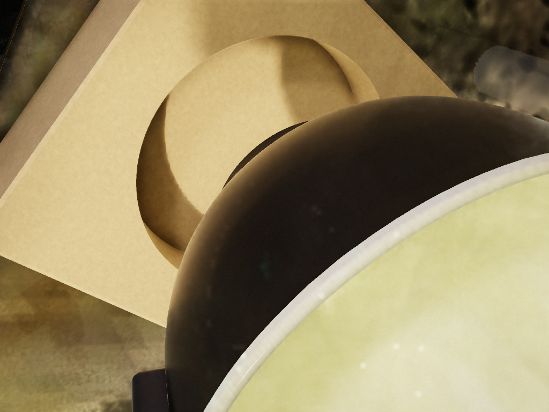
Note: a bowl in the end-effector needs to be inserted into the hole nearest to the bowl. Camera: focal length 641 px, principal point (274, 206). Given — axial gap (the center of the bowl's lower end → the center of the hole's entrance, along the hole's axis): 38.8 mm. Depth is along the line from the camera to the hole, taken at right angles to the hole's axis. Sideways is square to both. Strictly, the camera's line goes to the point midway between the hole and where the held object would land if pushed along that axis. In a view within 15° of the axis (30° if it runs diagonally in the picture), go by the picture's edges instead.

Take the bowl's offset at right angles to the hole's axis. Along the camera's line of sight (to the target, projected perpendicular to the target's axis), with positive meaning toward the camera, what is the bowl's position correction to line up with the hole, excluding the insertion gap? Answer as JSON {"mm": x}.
{"mm": -11.5}
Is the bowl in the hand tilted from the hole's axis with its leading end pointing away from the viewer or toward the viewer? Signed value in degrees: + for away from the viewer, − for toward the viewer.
-10.4
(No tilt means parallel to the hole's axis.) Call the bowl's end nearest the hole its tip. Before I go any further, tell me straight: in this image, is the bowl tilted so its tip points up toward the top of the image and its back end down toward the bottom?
Yes
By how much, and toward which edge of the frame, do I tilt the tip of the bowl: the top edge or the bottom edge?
6.0° toward the bottom edge
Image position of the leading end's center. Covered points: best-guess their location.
(301, 201)
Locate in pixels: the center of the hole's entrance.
(271, 172)
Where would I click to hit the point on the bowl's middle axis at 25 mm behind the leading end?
(348, 260)
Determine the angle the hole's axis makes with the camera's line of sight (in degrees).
32.8
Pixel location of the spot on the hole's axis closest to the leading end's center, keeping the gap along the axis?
(325, 224)
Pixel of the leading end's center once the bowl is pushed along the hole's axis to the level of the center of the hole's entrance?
(250, 151)
